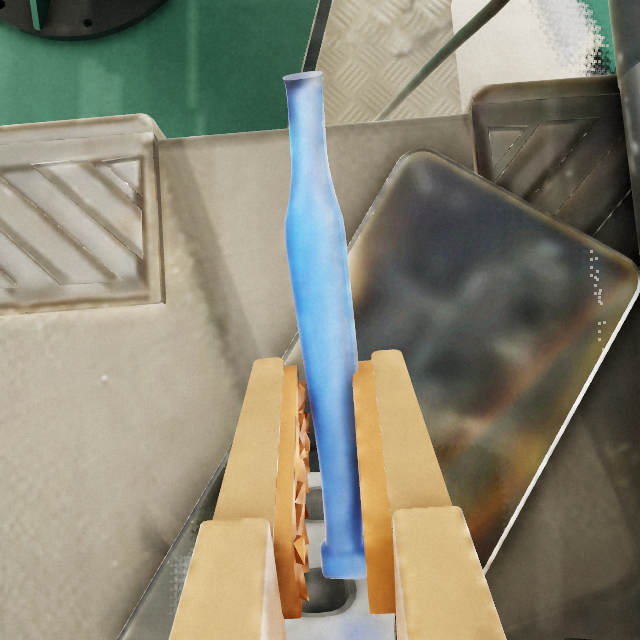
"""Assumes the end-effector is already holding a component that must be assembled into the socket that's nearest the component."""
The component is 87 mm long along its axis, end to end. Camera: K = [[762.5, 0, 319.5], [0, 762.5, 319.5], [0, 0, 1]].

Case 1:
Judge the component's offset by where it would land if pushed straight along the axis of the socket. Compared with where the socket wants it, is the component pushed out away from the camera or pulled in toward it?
Pulled in
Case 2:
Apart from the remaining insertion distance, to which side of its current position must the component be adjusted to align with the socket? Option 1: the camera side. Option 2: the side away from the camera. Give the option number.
2
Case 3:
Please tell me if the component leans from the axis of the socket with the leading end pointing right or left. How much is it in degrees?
1° right
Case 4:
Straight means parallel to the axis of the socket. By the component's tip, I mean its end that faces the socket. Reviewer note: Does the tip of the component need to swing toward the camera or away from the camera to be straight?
The tip needs to swing 5° toward the camera.
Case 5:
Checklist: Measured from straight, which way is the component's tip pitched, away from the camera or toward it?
The tip is pitched 5° away from the camera.
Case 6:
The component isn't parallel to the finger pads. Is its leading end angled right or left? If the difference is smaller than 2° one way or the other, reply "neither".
neither
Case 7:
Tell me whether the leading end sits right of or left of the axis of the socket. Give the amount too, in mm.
6.1 mm right
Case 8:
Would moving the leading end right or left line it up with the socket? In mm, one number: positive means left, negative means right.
6.1
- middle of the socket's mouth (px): x=313, y=591
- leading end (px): x=347, y=577
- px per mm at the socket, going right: 5.6
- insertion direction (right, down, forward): [0.08, 0.88, 0.46]
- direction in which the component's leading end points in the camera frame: [0.08, 0.84, 0.54]
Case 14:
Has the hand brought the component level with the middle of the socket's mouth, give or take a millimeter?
no
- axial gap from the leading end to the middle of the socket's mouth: 4.8 mm
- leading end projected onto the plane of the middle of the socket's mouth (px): x=348, y=597
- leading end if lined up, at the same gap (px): x=311, y=571
